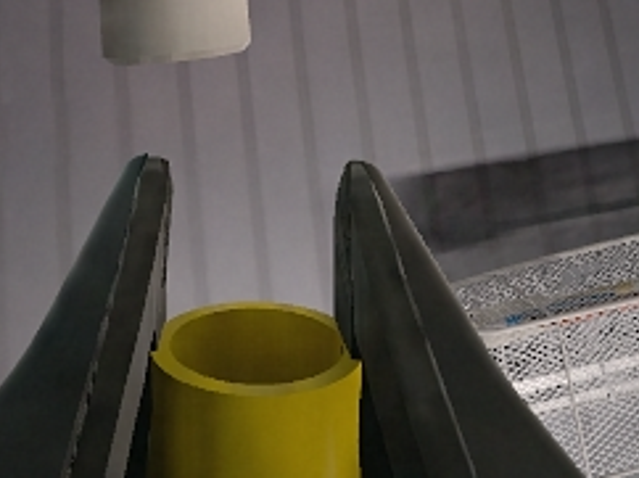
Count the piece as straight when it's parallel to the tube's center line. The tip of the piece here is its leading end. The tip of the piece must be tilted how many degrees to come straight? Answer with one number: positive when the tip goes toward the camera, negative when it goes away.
+2°
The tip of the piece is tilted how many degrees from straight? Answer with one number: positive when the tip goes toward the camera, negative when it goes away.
-2°
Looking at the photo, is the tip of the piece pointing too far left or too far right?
It's pointing too far right.
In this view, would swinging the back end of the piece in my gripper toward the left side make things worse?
Yes
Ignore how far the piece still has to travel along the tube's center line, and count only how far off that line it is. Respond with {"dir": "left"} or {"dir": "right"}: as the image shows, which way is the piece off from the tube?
{"dir": "right"}
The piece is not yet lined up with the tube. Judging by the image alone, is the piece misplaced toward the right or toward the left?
Toward the right
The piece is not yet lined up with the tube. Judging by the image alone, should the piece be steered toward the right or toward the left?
Toward the left
